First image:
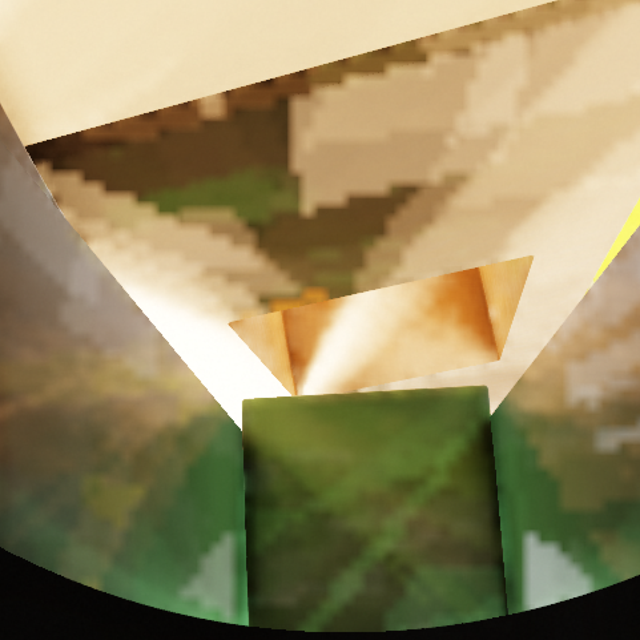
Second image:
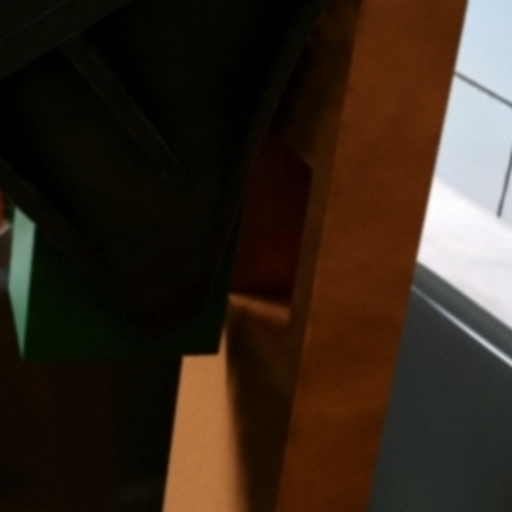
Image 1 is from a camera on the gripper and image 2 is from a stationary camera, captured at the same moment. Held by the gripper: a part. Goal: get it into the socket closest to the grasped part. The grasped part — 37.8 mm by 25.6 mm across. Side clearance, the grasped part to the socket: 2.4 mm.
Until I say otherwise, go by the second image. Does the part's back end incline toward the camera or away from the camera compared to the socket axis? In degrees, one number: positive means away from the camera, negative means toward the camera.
6.4
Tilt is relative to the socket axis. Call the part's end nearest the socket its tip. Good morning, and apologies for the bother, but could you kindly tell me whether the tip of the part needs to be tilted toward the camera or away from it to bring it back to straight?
Away
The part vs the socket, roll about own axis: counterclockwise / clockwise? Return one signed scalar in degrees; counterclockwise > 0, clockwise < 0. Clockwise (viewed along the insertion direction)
-5.6
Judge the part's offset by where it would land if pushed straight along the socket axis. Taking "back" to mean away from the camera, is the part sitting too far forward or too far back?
too far back
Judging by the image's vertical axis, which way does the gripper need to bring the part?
Up
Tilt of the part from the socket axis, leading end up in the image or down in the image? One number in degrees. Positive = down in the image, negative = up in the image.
3.1
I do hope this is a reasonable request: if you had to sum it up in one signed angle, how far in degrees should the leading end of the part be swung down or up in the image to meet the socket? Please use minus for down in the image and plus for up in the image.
+3.1°
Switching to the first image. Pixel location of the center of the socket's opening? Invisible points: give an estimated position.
(387, 345)
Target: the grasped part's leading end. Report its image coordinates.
(361, 420)
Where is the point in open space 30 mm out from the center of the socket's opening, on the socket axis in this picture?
(436, 590)
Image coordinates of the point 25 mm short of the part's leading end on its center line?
(373, 624)
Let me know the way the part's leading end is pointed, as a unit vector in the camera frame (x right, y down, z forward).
[-0.04, -0.98, 0.17]
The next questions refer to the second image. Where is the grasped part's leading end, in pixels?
(217, 243)
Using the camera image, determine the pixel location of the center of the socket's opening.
(266, 237)
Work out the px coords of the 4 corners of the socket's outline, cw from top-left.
(252, 110), (313, 170), (281, 366), (226, 294)
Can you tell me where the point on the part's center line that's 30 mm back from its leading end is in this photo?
(67, 243)
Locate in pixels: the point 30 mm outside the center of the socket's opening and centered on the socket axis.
(122, 245)
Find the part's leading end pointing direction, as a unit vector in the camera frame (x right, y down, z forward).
[0.93, 0.01, 0.37]
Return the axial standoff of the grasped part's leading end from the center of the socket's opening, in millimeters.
8.1 mm
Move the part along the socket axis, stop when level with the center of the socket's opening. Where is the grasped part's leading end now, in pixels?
(254, 240)
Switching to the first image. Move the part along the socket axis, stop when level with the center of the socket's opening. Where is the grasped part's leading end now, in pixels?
(349, 360)
